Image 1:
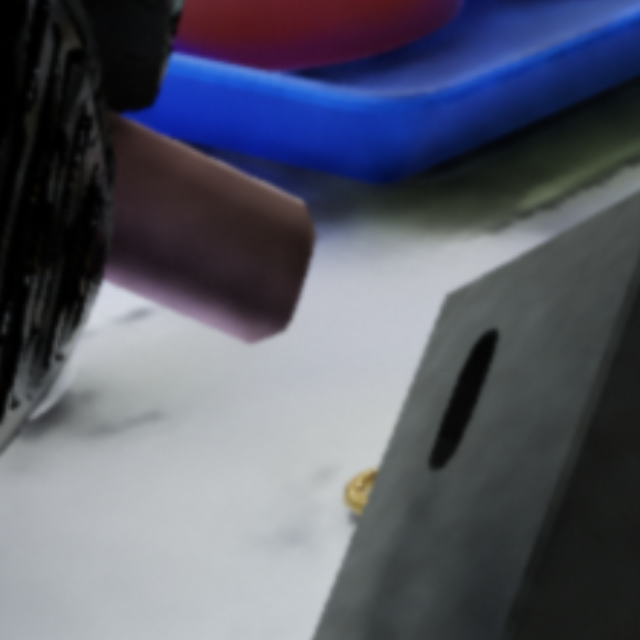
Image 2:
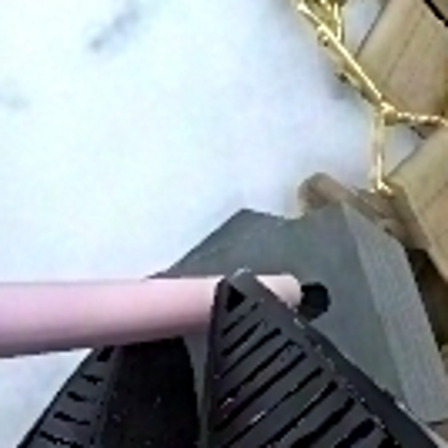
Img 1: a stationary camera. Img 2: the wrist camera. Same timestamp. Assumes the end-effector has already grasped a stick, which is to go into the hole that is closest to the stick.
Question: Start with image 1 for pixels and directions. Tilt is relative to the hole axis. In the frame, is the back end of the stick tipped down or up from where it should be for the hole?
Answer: down
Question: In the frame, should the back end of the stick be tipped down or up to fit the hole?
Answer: up
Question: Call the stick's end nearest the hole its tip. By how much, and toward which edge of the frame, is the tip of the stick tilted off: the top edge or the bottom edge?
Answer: 2.6° toward the top edge
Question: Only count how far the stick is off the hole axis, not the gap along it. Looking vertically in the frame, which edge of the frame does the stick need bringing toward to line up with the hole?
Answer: The bottom edge
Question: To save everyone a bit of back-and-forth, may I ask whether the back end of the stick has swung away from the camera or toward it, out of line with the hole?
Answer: Toward
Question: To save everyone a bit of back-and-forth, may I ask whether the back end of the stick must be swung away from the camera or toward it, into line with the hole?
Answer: Away
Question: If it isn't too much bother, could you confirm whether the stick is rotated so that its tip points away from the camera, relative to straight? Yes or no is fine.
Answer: Yes
